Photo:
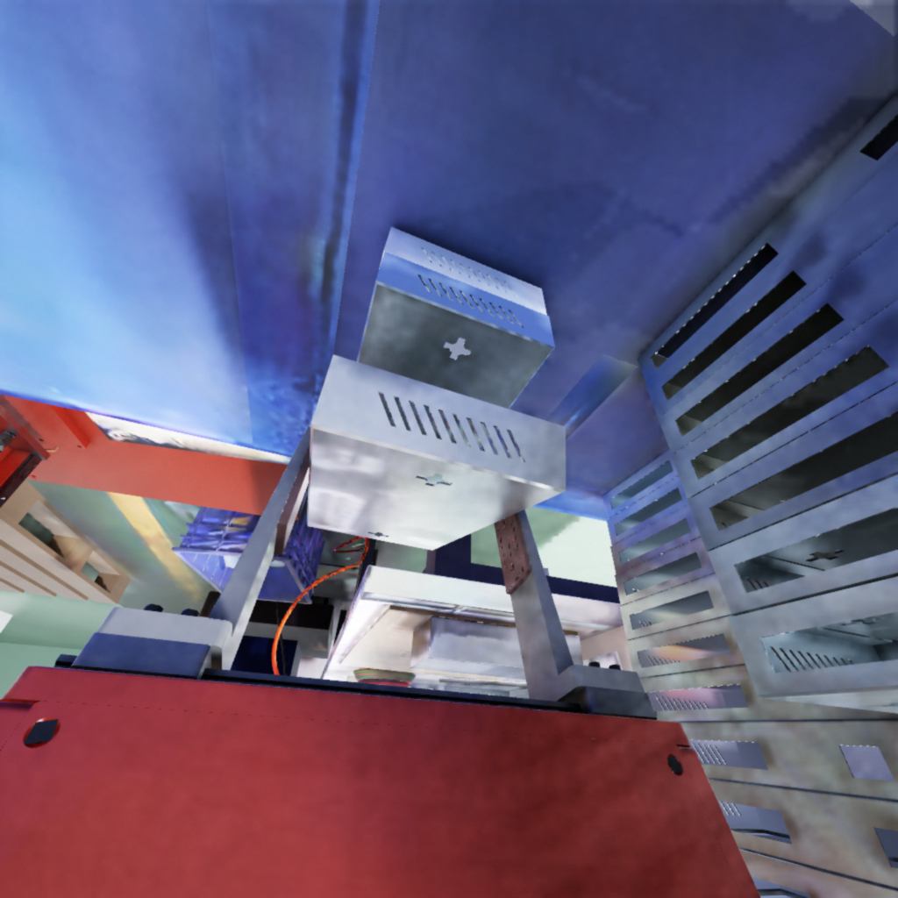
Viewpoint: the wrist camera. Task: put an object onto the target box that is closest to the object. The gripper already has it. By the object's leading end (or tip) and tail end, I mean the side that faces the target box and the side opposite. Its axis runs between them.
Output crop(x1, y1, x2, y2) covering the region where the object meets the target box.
crop(120, 120, 620, 620)
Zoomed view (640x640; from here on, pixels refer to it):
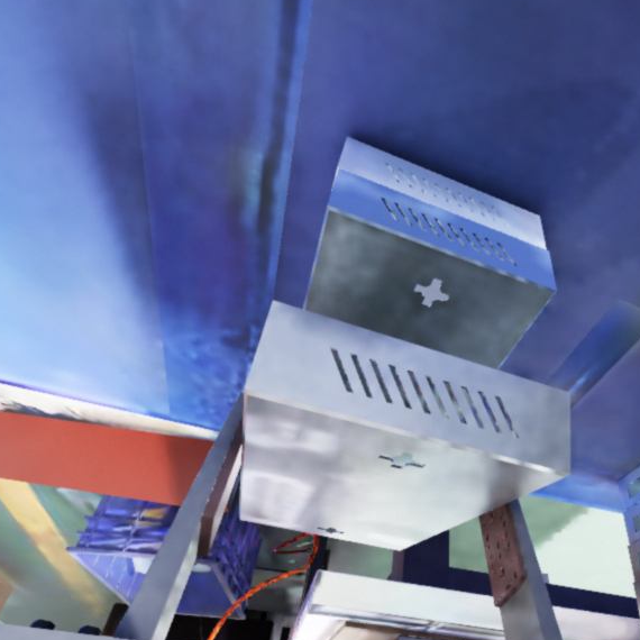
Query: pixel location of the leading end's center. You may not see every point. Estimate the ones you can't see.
(366, 442)
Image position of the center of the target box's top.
(383, 387)
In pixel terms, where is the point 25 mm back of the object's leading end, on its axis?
(356, 497)
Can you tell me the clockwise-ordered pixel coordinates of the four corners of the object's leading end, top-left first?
(272, 299), (570, 392), (407, 504), (252, 470)
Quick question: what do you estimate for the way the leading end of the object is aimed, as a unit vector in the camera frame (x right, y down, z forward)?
[0.13, -0.90, 0.42]
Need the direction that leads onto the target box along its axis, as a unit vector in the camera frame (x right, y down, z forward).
[0.05, -0.79, 0.61]
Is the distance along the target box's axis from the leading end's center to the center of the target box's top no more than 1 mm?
No
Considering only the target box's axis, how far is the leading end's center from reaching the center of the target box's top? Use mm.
38.3 mm
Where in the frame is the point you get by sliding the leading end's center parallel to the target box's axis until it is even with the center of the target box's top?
(375, 377)
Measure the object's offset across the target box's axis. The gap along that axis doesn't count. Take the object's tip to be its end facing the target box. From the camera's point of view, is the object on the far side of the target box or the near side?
The near side
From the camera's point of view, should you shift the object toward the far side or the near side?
The far side
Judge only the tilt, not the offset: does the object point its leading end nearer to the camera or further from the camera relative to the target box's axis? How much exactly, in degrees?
Nearer, 12.8°
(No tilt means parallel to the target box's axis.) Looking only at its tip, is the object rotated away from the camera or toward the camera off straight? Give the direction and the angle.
Toward the camera, 12.8°
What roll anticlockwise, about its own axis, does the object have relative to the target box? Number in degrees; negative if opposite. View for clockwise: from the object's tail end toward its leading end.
0.1
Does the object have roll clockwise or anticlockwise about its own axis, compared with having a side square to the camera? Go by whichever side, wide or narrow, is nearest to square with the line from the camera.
Clockwise
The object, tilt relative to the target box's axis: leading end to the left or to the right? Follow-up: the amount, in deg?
Right, 2.7°
